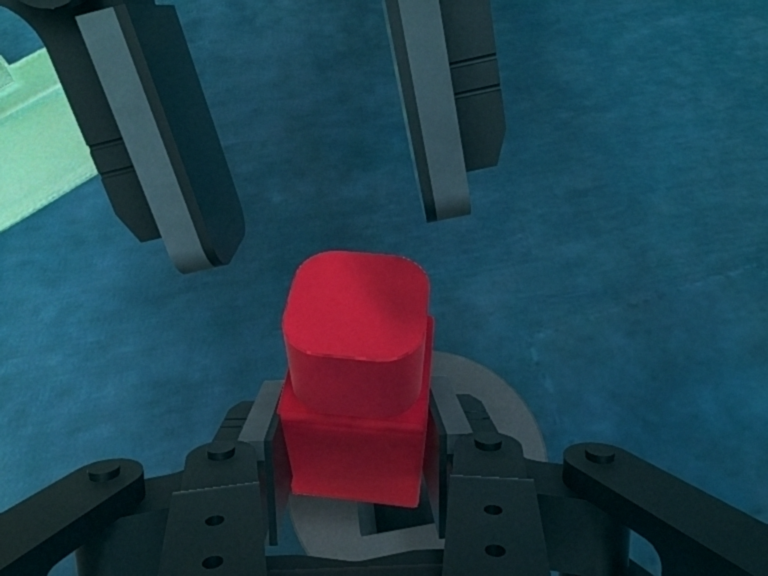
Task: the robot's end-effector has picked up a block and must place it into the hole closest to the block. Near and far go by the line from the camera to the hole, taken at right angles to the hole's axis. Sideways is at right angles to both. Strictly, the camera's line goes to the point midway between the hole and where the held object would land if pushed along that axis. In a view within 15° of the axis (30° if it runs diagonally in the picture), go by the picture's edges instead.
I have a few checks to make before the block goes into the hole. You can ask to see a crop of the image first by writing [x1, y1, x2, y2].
[100, 146, 530, 576]
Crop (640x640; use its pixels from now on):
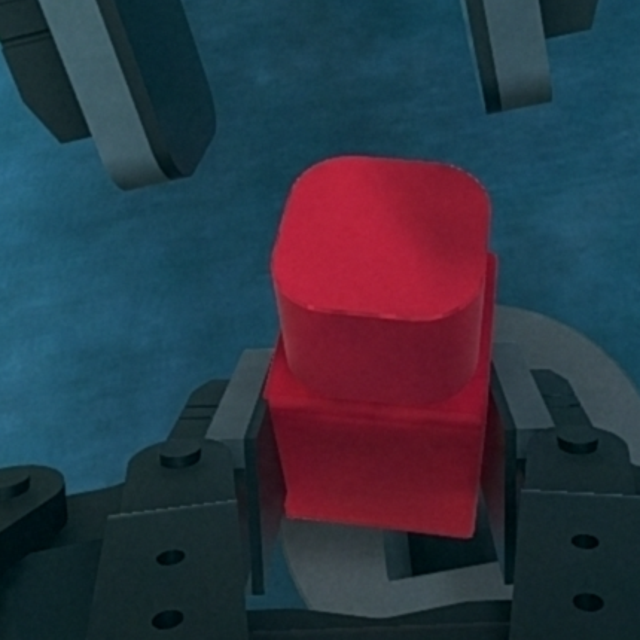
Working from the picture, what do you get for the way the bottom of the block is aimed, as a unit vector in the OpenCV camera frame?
[-0.01, 0.67, 0.74]
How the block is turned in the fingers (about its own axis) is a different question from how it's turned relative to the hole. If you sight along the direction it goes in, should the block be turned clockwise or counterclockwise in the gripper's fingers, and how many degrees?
Counterclockwise, 9 degrees
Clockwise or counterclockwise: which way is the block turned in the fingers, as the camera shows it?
clockwise
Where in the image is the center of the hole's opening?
(465, 473)
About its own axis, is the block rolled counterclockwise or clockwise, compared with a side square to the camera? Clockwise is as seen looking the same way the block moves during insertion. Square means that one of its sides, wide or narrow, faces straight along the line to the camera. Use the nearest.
clockwise
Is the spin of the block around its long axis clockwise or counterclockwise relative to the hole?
clockwise
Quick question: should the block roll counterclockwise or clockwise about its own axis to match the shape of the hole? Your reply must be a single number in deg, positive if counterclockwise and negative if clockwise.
13
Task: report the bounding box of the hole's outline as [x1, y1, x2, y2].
[369, 375, 574, 581]
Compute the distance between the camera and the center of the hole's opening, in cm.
19.0 cm
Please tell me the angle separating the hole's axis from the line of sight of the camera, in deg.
21
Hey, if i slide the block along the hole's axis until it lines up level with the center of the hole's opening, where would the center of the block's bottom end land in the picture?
(409, 481)
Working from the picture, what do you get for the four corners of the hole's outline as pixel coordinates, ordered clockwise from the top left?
(369, 408), (536, 375), (574, 547), (387, 581)
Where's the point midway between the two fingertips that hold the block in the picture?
(381, 416)
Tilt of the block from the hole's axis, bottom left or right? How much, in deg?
12° left
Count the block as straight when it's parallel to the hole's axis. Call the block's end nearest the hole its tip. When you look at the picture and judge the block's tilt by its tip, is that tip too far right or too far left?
The tip is too far left.
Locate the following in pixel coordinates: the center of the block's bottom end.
(391, 444)
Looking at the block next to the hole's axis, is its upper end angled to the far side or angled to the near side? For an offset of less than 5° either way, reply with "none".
none
